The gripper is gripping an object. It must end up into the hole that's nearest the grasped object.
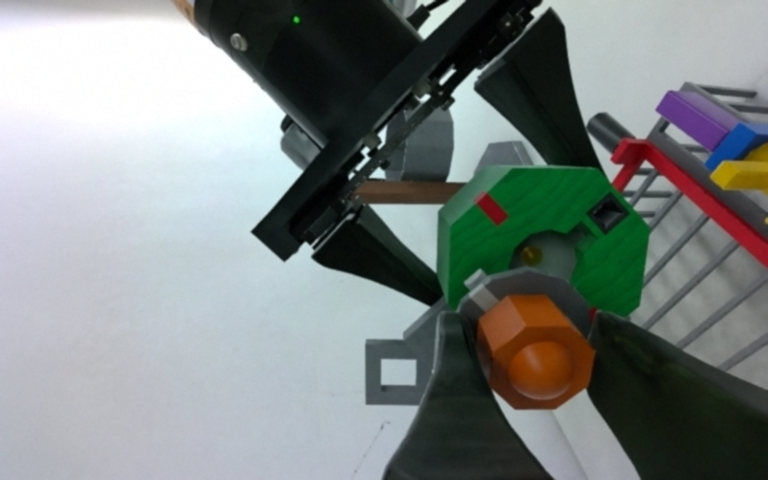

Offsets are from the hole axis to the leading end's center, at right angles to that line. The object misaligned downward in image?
Yes

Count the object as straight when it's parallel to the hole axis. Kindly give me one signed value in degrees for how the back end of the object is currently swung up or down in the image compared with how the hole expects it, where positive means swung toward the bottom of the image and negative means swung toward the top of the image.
+8.5°

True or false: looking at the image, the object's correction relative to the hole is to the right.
True

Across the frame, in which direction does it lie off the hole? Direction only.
left
